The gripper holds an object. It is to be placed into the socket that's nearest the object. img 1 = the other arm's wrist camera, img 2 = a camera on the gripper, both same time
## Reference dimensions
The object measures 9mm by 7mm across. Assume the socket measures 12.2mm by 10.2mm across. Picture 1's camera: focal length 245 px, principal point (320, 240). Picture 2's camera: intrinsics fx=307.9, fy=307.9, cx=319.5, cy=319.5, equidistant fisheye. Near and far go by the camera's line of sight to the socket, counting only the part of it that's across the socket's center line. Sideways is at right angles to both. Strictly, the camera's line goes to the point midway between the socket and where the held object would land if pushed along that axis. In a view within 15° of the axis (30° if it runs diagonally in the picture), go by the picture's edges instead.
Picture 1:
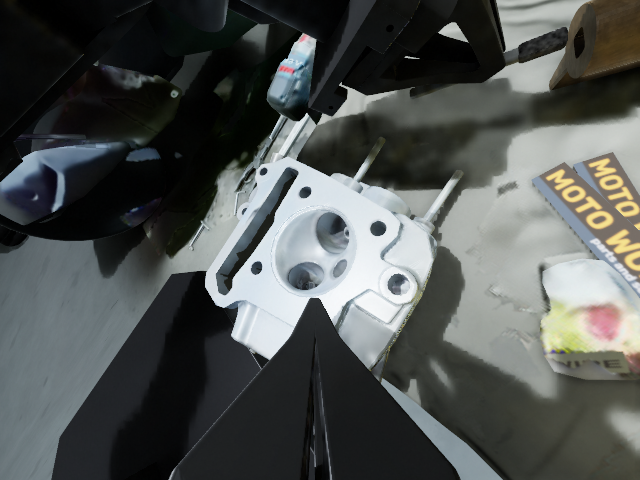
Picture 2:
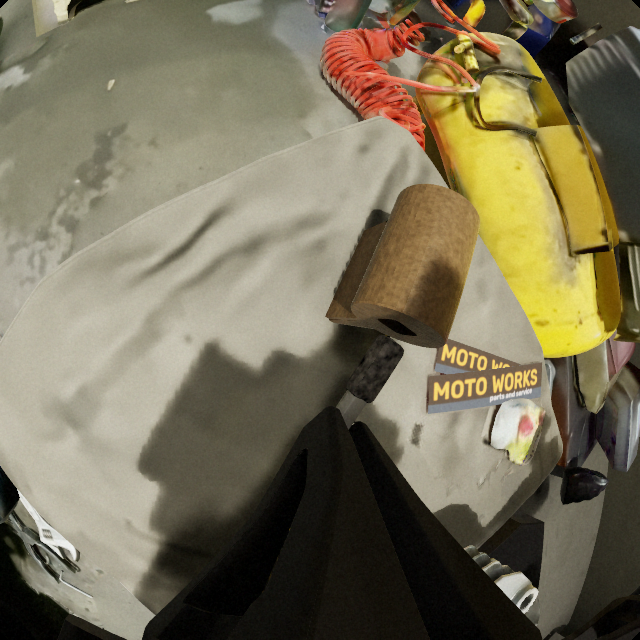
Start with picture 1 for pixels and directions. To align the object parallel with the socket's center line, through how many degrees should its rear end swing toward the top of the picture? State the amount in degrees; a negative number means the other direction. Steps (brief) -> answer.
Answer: Leading end at (567, 36)
50 mm back along its center line: (457, 77)
If it were straight, that would be at (457, 74)
The difference has a component of 2.3 px toward the bottom of the picture
At about 1.82 px/mm, that's 2.3 / 1.82 = 1.3 mm
Its rear end leans asin(1.3 / 50) = 1° that way, so its leading end points toward the top of the picture
So: +1

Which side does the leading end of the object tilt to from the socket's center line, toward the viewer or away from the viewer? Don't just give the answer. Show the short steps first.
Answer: If it were straight, the object would be seen about 72° from end-on
It's seen about 83° from end-on
Its rear end leans 83 - 72 = 11° away from the viewer, so its leading end points toward the viewer
So: toward

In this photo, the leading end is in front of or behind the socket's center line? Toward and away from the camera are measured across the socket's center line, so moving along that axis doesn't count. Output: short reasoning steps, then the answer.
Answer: Picture 1: leading end at (567, 36), socket at (579, 43)
Picture 2: leading end at (393, 340), socket at (397, 327)
Let g be the gap along the axis, d the offset away from picture 1's camera, and s the offset downward in picture 1
s ≈ -4.8 mm
In picture 1 it looks 4.6 mm out along the axis: 0.94 g + 0.33 d = 4.6
In picture 2 it looks 0.4 mm across the axis (right is positive): -0.94 d + 0.35 s = 0.4
Solving: g = 5.7 mm, d = -2.2 mm
So: in front

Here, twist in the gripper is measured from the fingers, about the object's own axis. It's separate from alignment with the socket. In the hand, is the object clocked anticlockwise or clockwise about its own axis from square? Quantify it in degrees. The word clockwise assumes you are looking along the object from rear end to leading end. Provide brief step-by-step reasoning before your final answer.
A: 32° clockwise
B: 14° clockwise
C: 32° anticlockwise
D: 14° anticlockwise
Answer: Across its leading end, its midline runs from (567, 28) to (567, 45)
Square in the fingers, that would run from (566, 29) to (567, 43)
So it's rolled about 14° clockwise
So: B
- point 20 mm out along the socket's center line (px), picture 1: (530, 59)
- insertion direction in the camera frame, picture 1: [0.89, -0.09, -0.45]
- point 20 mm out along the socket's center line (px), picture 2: (373, 385)
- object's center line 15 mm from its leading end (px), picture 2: (366, 383)
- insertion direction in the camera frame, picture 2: [0.41, -0.89, 0.18]
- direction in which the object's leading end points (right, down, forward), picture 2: [0.55, -0.84, 0.05]
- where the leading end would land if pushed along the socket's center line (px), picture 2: (399, 323)
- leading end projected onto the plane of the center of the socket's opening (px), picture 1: (582, 31)

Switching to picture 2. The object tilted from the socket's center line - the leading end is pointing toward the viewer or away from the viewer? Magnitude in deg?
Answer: 5° toward

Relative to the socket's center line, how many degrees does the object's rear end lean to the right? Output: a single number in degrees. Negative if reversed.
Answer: -10

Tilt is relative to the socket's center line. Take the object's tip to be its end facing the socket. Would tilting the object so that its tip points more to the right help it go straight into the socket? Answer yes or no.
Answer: no

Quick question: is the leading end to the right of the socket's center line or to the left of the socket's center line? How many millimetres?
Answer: 0.4 mm right
